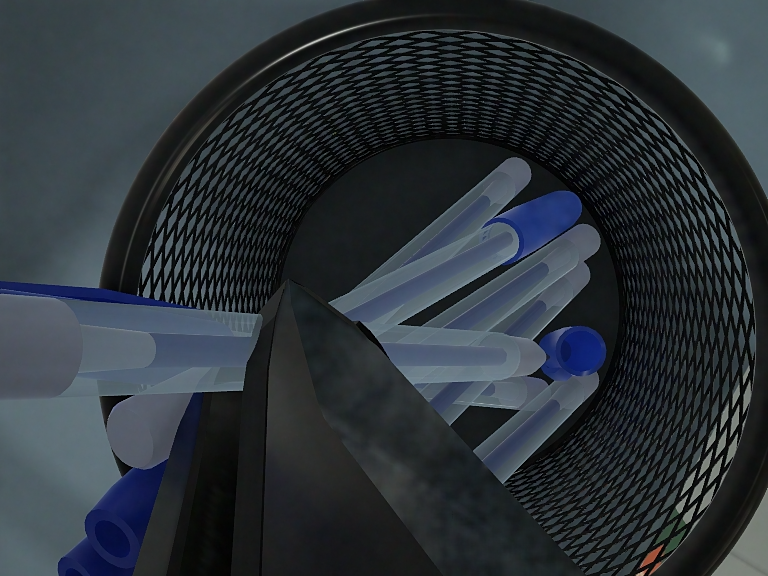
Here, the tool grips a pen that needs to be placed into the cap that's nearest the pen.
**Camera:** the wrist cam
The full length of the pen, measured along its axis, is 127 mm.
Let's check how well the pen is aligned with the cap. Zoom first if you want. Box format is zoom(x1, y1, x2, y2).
zoom(440, 250, 650, 460)
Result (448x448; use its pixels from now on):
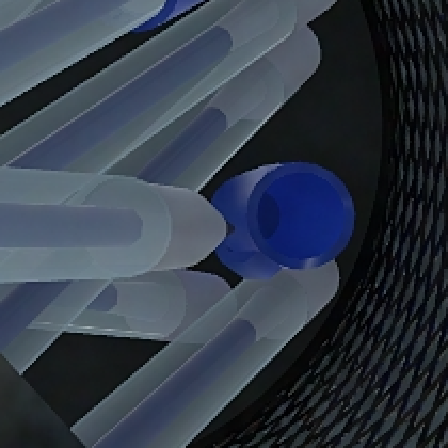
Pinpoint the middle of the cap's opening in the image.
(300,215)
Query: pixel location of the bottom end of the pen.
(231,228)
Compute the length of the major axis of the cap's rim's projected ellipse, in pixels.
88 px
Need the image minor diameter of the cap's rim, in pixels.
85 px
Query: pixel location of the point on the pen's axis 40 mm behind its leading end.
(42,225)
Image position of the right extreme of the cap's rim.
(345,215)
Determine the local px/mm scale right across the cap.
11.6
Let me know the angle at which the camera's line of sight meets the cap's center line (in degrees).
8°
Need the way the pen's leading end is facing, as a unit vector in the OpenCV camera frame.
[0.48, 0.07, 0.88]
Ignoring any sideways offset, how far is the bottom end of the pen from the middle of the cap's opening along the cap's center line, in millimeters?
Hard to tell when looking along the axis: about 0 to 18 mm. A look from the side would help.
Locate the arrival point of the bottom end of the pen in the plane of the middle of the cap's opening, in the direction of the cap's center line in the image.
(228,228)
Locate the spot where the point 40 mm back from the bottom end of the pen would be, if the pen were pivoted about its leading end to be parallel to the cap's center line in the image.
(300,235)
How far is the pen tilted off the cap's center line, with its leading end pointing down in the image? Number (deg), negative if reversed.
1
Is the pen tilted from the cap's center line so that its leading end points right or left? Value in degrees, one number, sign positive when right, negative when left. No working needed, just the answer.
25
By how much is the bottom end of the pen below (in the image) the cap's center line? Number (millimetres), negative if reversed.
1.1
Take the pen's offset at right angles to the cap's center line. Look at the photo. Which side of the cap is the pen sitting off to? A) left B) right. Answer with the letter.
A
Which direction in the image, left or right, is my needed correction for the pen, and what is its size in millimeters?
Right, 6.3 mm
